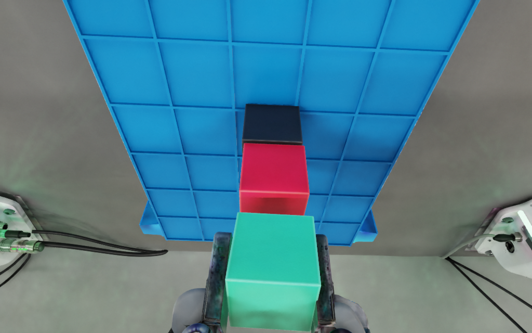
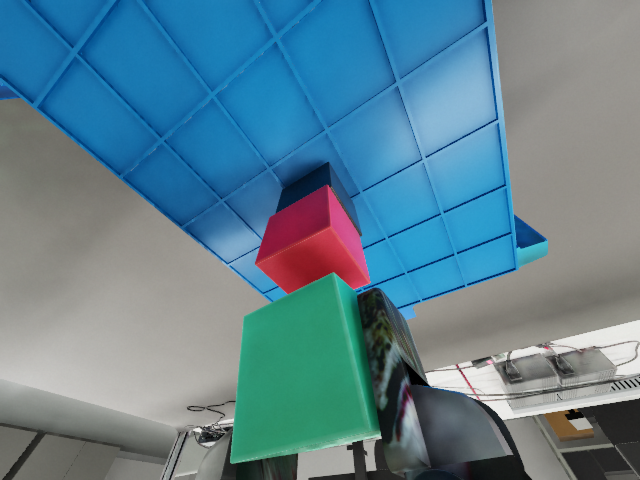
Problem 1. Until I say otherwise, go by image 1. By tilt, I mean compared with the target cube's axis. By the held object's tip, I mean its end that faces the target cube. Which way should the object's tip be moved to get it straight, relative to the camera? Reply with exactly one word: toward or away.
toward
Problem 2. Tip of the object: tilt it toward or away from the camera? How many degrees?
Toward, 11°
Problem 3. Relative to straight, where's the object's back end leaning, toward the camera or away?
It's leaning toward the camera.
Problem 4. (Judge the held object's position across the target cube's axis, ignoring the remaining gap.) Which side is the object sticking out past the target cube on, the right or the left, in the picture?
right
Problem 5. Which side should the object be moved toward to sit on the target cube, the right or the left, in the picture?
left
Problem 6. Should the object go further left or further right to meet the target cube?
left
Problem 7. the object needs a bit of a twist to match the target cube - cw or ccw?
cw
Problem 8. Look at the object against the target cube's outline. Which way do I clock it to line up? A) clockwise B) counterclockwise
A
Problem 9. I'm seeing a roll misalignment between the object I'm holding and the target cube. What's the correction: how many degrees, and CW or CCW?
2° CW
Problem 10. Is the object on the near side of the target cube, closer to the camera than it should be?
Yes
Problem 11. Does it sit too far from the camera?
No.
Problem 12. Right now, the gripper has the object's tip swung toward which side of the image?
Right
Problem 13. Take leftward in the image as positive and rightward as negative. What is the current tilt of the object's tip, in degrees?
-2°
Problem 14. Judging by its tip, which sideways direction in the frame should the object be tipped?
Left
